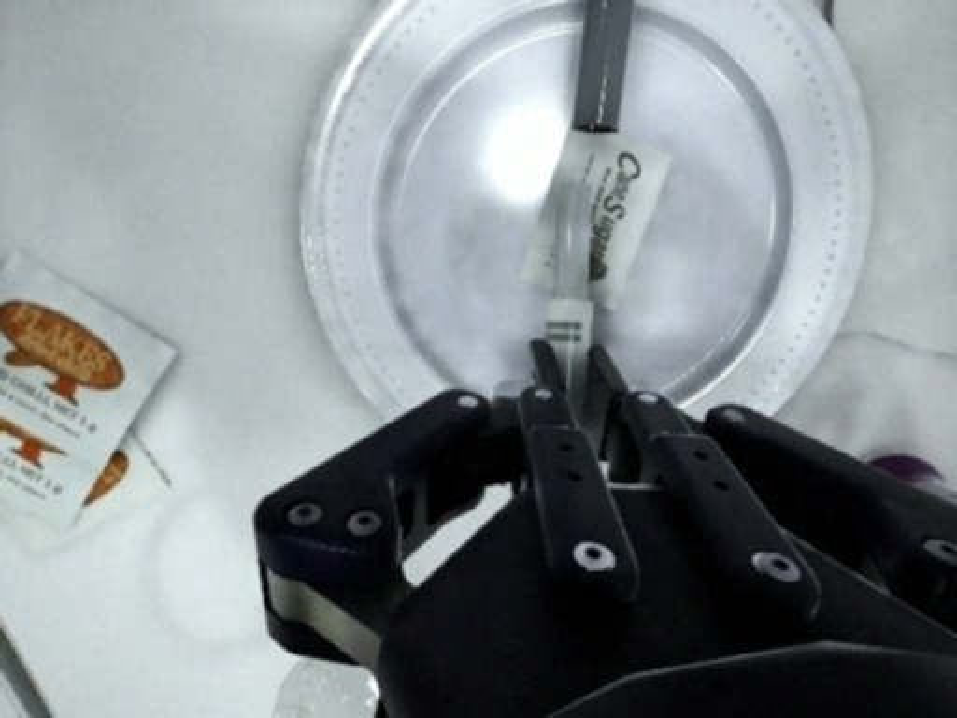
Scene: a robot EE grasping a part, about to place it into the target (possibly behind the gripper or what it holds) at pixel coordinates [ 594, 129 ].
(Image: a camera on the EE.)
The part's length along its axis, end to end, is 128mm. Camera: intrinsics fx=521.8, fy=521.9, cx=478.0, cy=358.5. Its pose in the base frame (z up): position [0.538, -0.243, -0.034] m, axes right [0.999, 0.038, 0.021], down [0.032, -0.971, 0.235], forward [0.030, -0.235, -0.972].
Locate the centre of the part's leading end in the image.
[574, 187]
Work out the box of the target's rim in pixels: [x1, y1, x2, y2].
[572, 125, 617, 132]
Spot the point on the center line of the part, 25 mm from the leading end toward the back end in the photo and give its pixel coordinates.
[570, 266]
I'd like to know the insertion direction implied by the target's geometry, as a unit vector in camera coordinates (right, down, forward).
[0.07, -0.96, -0.28]
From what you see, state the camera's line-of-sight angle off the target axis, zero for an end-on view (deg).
82
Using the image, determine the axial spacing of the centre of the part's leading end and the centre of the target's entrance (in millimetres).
18
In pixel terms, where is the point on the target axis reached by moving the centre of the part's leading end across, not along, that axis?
[587, 188]
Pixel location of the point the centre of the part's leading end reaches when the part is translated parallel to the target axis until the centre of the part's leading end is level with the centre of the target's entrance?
[582, 126]
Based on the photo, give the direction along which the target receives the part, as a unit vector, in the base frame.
[0.03, 1.00, 0.04]
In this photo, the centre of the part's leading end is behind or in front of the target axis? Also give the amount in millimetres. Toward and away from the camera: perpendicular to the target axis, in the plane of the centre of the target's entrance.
Can't tell exactly from this view: probably between 7 mm in front and 9 mm behind. I'd look again from closer, or from another side.
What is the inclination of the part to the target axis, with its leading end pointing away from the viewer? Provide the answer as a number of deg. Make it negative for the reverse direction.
15
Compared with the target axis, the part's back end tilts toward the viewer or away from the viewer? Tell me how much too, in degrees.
15° toward
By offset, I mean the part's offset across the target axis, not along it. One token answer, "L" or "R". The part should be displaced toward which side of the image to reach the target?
R
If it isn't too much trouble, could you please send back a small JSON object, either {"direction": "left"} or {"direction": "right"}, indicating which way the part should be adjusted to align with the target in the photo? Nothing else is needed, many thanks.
{"direction": "right"}
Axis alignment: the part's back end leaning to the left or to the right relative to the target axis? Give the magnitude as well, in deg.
4° right
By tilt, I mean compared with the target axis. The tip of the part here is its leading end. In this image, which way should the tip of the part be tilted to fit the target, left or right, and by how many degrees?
Right, 4 degrees
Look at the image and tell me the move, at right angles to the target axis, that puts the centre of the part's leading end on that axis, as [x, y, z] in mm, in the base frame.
[4.6, 0.0, -2.8]
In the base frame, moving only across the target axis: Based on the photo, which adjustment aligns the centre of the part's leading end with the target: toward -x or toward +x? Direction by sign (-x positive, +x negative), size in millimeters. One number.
-5
